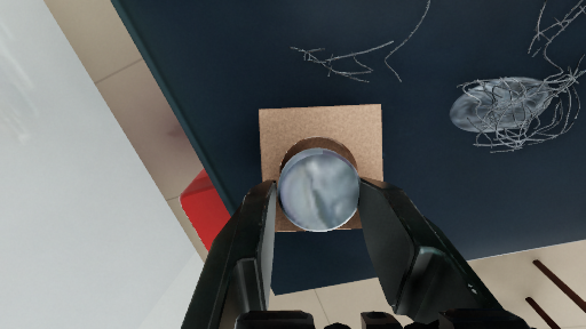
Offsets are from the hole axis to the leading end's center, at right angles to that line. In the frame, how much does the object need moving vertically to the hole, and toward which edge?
4.1 mm, toward the top edge
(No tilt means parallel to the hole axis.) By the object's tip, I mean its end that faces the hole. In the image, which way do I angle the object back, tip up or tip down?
Tip down
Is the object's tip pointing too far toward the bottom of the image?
No
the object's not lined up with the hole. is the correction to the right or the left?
to the right
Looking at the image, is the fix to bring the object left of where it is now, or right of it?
The fix is to bring it right.
